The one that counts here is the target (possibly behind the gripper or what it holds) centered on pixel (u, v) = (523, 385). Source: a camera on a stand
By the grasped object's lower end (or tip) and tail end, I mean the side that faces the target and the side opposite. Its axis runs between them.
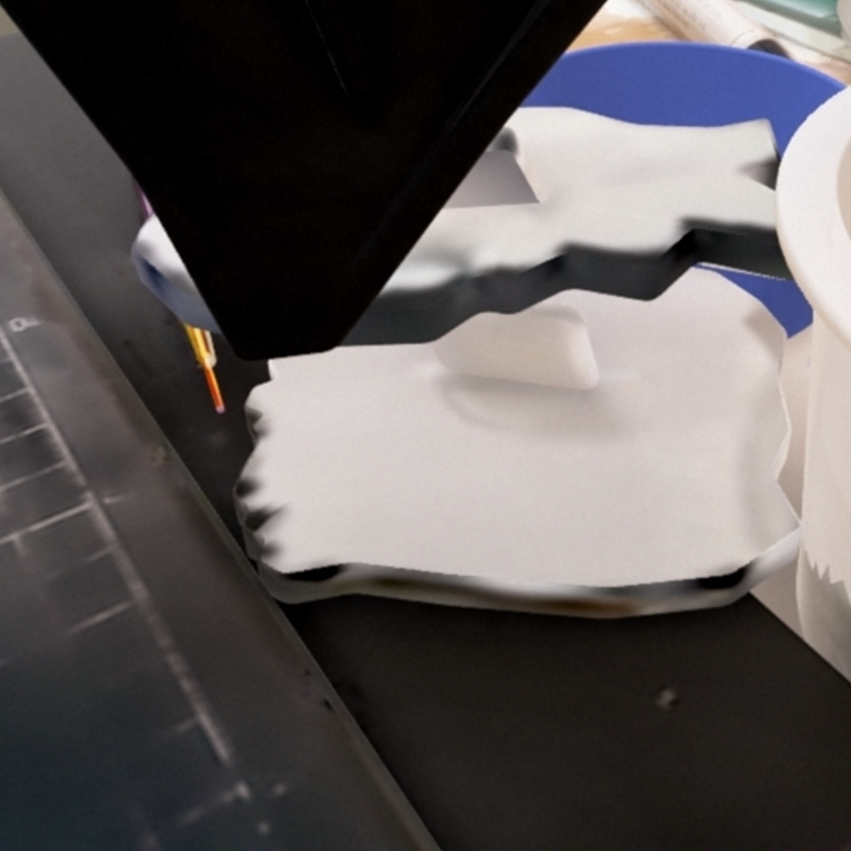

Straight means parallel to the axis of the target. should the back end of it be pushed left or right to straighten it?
right
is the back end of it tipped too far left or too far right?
left
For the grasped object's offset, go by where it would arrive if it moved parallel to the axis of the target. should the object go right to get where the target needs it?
yes
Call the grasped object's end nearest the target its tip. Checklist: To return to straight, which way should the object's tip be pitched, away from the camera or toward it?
The tip should be pitched 2° toward the camera.
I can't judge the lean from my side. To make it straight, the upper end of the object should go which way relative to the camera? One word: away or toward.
away
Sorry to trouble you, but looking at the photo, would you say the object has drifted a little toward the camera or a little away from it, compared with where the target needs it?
toward
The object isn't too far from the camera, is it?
No, it isn't.
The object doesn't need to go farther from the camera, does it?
Yes, it does.
